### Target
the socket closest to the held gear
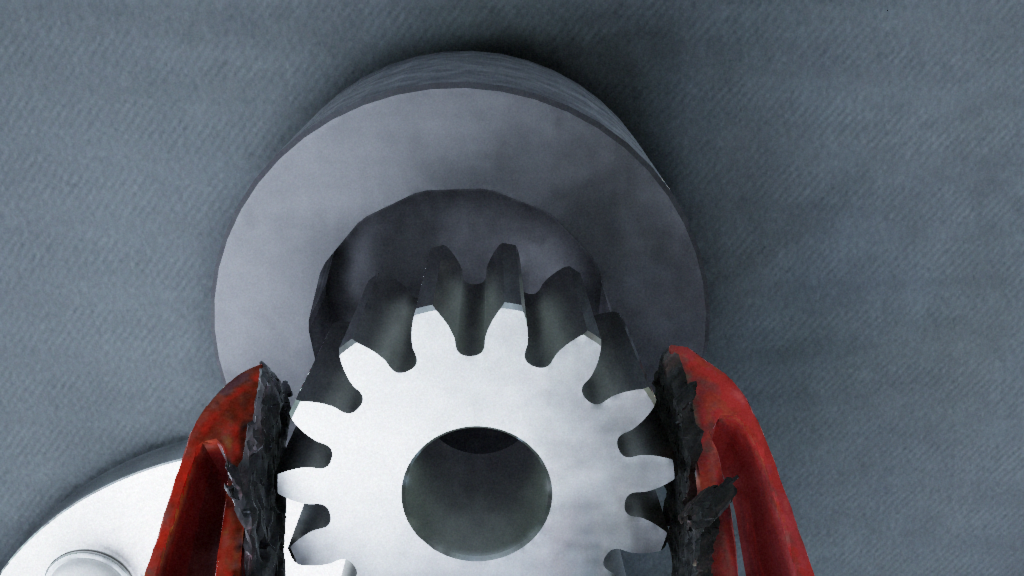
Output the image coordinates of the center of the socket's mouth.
[461, 335]
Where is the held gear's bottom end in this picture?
[479, 399]
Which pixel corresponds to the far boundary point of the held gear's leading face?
[471, 543]
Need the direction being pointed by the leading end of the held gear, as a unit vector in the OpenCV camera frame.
[-0.02, -0.29, 0.96]
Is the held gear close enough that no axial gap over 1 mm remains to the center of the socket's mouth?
no
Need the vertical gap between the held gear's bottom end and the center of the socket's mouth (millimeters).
15
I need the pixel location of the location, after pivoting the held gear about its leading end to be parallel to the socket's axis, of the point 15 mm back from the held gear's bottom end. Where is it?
[478, 458]
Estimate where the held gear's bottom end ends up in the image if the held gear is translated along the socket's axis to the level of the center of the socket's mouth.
[481, 352]
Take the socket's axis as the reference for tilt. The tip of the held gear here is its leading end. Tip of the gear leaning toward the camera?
No
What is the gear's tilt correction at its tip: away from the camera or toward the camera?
The tip needs 3° toward the camera.
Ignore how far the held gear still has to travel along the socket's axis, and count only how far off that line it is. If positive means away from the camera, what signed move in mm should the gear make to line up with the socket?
-3 mm
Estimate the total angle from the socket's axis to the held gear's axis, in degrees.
3
